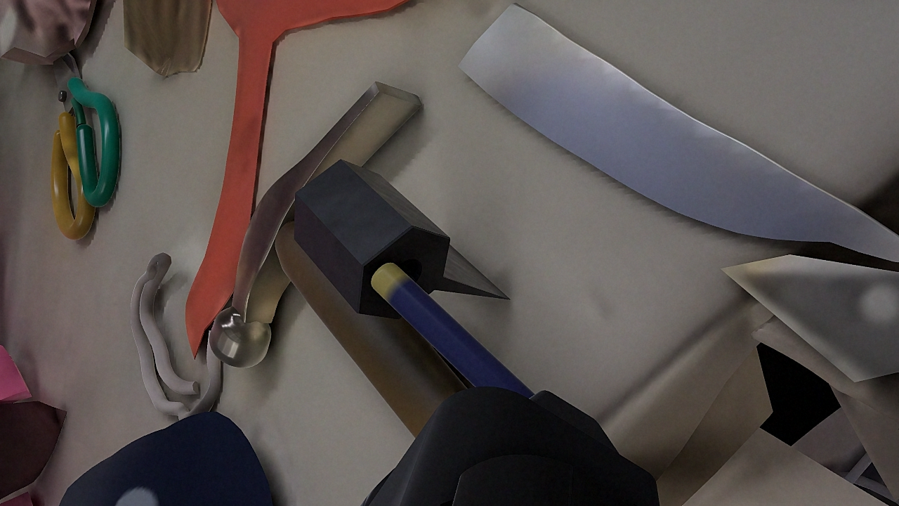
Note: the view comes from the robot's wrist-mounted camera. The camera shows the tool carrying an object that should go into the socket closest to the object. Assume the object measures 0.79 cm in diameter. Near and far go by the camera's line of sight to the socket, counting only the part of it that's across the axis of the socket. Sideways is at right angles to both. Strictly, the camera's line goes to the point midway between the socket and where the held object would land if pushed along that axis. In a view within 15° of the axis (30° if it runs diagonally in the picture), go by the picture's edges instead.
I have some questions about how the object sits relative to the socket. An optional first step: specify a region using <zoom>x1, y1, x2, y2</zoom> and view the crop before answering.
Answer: <zoom>280, 210, 440, 370</zoom>
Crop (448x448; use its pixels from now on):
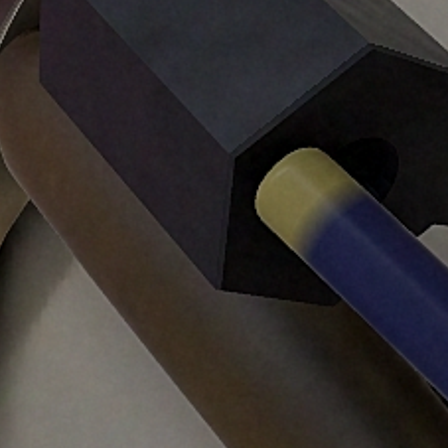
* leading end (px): (284, 177)

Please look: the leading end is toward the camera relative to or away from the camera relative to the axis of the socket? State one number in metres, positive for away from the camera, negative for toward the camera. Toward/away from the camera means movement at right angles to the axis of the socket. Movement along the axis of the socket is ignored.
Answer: -0.010

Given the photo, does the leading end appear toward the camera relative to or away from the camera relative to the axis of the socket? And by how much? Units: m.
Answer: toward, 0.010 m

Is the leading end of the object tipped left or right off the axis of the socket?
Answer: left

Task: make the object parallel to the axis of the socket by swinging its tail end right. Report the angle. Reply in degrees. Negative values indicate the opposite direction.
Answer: -3
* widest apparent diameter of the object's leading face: 91 px
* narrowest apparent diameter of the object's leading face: 38 px
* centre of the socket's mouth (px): (351, 184)
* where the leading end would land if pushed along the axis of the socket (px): (273, 166)
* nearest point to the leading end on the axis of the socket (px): (362, 195)

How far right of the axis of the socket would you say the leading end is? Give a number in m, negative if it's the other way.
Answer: -0.004

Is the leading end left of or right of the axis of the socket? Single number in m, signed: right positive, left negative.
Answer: -0.004

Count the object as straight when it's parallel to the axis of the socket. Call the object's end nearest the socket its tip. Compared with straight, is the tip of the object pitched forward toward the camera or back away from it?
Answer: The tip is pitched forward toward the camera.

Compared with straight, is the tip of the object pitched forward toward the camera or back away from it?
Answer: The tip is pitched forward toward the camera.
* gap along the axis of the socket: 0.002 m
